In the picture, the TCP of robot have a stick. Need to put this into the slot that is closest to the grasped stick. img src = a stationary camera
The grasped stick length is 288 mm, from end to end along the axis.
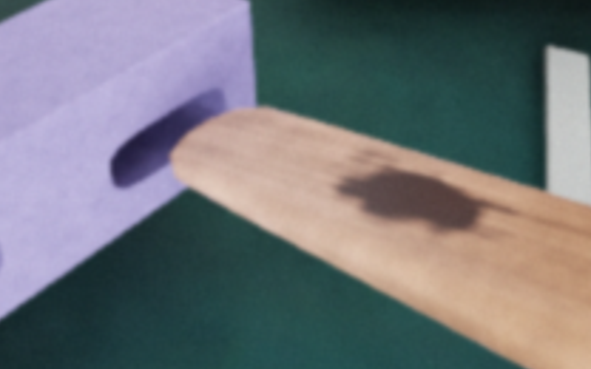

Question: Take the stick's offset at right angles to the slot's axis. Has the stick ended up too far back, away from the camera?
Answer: No
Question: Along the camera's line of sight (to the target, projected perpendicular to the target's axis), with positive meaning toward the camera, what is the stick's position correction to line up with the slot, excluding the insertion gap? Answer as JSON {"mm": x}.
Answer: {"mm": -3.0}
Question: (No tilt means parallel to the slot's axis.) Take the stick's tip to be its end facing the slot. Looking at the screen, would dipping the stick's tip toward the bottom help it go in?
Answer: No
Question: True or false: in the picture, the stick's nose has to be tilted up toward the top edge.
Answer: True
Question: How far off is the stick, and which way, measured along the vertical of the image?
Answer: 3.0 mm toward the top
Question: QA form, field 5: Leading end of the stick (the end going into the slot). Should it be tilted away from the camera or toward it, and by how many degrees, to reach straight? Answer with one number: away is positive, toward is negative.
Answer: -4°
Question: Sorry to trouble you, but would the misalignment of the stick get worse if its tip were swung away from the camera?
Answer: Yes
